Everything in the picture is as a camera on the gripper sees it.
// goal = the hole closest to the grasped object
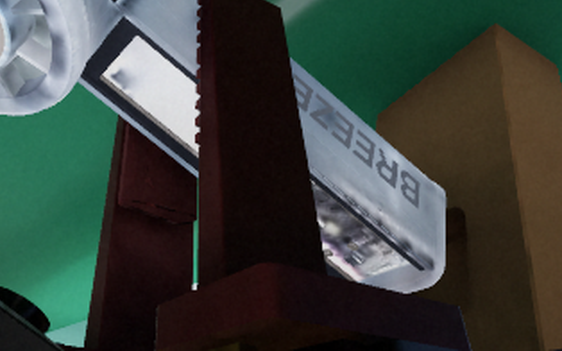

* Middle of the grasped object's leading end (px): (401, 245)
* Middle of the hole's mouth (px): (422, 272)
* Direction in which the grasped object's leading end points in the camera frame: [0.76, 0.64, 0.15]
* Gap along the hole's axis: 9.1 mm
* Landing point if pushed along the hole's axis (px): (427, 262)
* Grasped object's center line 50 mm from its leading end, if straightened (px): (252, 150)
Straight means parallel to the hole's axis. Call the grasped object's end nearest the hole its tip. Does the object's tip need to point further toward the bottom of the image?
No
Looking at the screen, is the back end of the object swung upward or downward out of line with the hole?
upward
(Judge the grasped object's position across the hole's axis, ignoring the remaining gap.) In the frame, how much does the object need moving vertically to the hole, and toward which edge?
3.2 mm, toward the bottom edge
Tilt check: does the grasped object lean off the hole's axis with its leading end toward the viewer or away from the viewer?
Away
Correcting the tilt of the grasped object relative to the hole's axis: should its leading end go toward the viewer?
Yes
